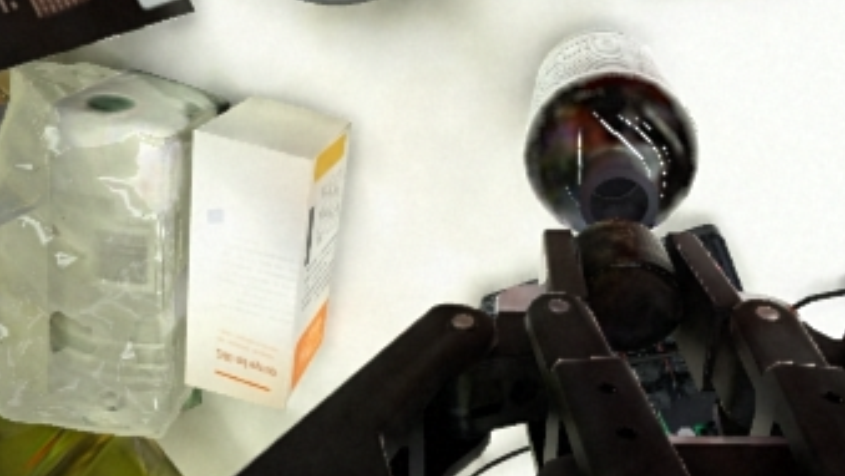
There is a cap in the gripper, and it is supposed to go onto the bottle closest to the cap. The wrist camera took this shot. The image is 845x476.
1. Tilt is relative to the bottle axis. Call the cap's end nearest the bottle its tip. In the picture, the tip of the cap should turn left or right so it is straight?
right
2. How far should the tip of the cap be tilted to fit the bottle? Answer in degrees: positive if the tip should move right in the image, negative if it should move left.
+5°
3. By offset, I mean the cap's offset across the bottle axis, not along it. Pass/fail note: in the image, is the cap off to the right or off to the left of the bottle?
Off to the left
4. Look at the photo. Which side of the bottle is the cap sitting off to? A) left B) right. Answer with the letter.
A
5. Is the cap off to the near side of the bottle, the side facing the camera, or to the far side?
far
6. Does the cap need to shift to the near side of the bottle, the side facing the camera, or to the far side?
near
